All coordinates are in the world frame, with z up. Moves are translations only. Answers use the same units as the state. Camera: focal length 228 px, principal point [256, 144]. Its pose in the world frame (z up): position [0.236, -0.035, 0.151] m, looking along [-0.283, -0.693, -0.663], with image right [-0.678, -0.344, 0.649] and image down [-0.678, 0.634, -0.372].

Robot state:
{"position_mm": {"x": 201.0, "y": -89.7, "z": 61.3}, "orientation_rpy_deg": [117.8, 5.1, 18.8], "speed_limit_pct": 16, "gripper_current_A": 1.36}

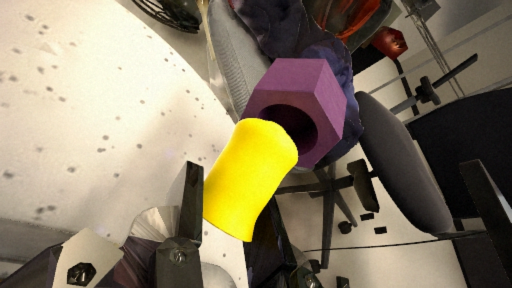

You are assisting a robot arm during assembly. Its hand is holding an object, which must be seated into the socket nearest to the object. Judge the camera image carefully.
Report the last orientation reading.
[117.8, 5.1, 18.8]
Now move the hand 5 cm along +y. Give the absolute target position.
{"x": 201.0, "y": -39.7, "z": 61.3}
